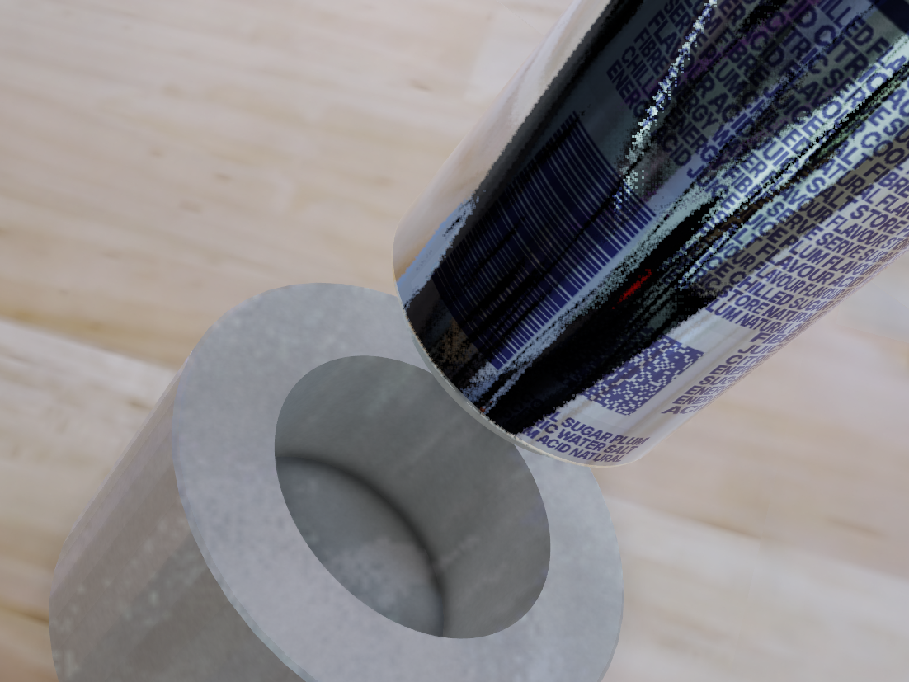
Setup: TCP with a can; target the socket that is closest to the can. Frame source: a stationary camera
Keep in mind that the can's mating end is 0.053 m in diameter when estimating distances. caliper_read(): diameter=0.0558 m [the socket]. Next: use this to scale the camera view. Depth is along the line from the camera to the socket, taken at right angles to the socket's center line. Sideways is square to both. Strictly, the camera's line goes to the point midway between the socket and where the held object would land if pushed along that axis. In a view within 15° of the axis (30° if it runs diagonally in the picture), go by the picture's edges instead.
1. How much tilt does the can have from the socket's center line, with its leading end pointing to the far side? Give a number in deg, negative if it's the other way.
1

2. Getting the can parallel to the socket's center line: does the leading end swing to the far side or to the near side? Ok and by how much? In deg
near side, 1 deg

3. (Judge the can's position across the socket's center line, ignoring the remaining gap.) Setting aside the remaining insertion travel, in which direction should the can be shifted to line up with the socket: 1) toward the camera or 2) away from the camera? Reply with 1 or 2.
1

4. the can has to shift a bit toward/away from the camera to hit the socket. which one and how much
toward, 6.1 mm
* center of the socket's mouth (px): [420, 487]
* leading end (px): [517, 339]
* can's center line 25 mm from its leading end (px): [618, 239]
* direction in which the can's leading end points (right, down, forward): [-0.51, 0.54, 0.66]
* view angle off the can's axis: 55 deg
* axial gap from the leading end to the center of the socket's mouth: 32.0 mm
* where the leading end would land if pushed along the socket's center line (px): [412, 445]
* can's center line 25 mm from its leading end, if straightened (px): [619, 238]
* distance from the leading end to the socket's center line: 8.7 mm
